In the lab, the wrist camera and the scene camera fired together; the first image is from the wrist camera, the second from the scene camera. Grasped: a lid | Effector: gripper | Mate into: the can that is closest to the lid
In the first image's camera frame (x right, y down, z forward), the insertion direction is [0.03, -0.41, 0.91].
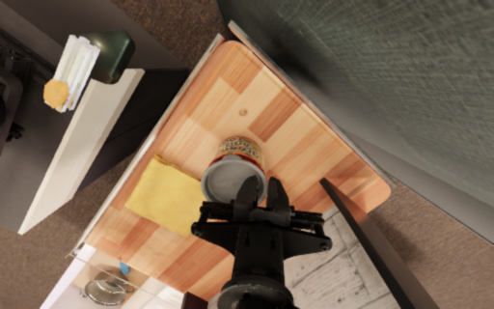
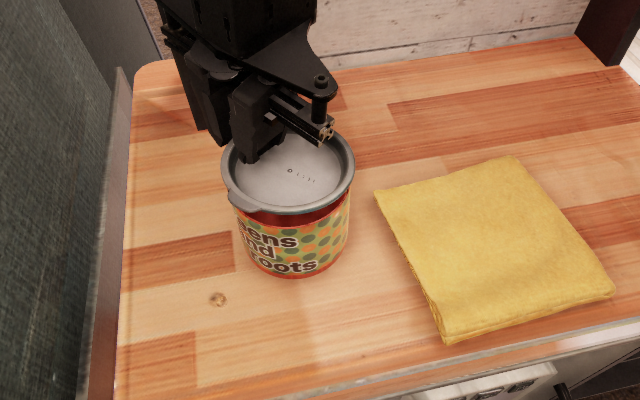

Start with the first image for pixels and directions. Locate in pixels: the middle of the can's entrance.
x=235, y=180

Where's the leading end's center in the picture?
x=234, y=183

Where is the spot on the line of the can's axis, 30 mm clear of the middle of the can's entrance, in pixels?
x=232, y=198

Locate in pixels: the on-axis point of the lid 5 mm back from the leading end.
x=234, y=187

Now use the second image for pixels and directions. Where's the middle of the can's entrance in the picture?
x=289, y=176

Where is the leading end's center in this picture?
x=288, y=169

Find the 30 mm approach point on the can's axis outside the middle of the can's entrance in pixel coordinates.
x=284, y=135

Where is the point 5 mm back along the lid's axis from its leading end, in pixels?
x=288, y=162

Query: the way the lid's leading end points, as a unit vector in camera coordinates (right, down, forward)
[-0.04, 0.65, 0.76]

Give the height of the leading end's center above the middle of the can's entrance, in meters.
0.0055 m

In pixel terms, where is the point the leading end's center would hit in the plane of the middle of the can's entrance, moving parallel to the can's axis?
x=289, y=176

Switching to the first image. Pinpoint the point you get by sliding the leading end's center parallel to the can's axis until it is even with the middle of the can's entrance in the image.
x=235, y=181

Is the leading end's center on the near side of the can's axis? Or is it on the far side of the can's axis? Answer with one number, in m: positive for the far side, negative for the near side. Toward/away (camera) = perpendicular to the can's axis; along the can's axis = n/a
0.0002

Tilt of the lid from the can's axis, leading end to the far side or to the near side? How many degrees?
Near side, 5°

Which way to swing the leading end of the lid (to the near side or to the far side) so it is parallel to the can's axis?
Far side
